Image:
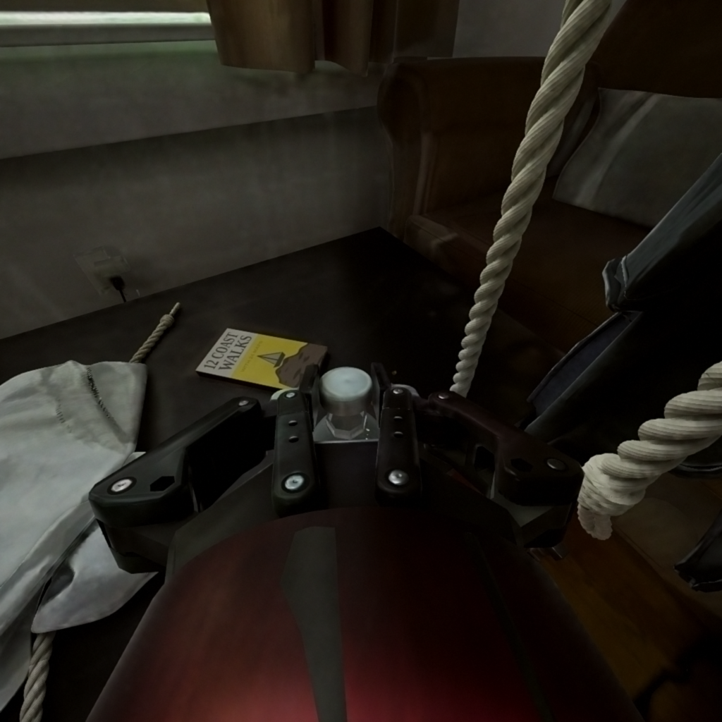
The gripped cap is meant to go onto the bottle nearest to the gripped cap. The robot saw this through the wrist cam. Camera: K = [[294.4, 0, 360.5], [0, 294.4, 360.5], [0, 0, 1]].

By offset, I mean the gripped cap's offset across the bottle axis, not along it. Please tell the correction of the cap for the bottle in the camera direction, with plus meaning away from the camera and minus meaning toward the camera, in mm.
-3.2 mm
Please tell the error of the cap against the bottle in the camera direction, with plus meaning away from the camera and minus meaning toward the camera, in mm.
+3.2 mm
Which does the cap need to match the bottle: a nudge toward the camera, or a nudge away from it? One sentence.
It needs a nudge toward the camera.
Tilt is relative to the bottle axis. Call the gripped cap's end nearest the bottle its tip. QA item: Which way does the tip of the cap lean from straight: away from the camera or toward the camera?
The tip leans 16° toward the camera.
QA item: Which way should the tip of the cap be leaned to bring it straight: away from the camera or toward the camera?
The tip should be leaned 16° away from the camera.
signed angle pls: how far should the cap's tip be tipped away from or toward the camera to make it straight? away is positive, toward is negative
+16°
